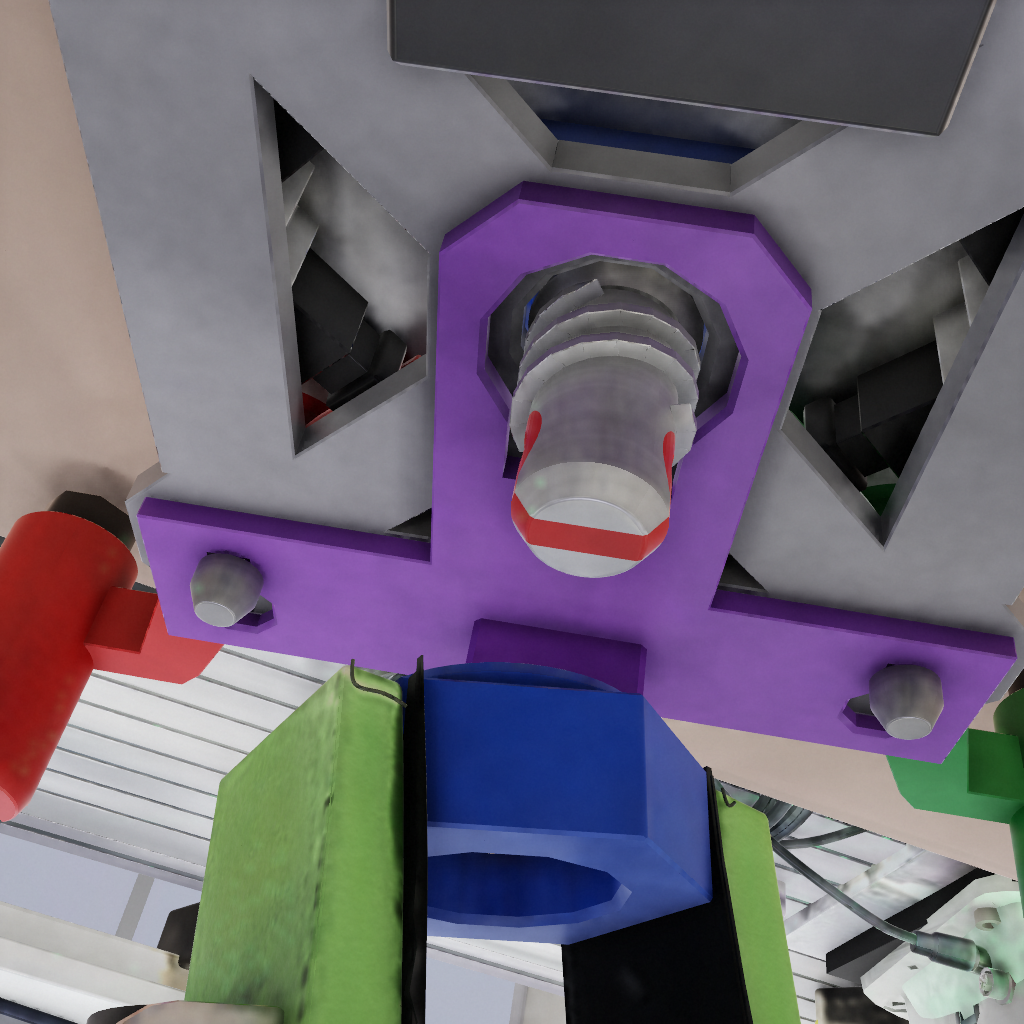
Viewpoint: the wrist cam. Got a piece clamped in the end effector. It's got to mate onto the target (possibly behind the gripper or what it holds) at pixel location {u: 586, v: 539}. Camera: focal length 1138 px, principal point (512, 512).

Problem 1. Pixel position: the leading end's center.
(505, 722)
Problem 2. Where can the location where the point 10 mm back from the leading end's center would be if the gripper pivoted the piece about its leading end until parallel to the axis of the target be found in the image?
(488, 818)
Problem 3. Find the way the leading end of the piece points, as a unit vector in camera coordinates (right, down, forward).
[0.04, -0.83, 0.56]
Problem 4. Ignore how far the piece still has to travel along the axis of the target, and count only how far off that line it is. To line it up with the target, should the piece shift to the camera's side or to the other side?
the camera's side
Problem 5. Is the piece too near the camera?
No
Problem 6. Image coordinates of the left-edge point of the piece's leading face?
(357, 714)
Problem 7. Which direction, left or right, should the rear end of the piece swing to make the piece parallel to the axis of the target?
Left
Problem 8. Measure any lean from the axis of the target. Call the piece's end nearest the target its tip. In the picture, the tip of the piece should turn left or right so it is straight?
right
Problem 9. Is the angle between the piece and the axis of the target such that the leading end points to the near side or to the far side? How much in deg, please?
7.6 degrees to the near side
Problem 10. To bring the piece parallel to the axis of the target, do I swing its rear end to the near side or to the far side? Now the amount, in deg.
7.6 degrees to the near side
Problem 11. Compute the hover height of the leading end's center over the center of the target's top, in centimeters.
1.69
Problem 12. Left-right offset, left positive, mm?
5.0 mm
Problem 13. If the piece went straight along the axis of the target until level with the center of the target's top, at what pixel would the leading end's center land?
(529, 583)
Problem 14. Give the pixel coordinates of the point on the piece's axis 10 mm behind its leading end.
(500, 825)
